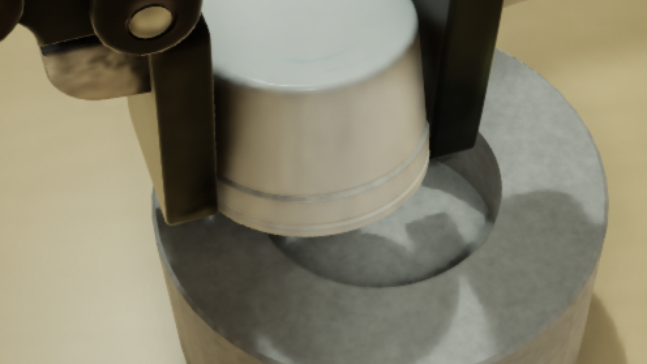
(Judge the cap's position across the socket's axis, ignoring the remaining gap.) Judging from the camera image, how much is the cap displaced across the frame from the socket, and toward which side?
9 mm toward the left

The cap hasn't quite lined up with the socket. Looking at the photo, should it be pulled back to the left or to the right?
It should be pulled back to the right.

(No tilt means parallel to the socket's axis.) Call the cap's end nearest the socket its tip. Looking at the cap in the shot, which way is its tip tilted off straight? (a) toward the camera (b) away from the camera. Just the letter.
a

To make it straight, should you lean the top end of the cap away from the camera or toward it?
toward

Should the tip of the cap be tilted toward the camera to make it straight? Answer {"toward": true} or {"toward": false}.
{"toward": false}

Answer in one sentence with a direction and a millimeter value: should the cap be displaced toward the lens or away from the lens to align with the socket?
It should be displaced 3 mm away from the lens.

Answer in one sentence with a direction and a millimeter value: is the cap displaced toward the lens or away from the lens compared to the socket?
It is displaced 3 mm toward the lens.
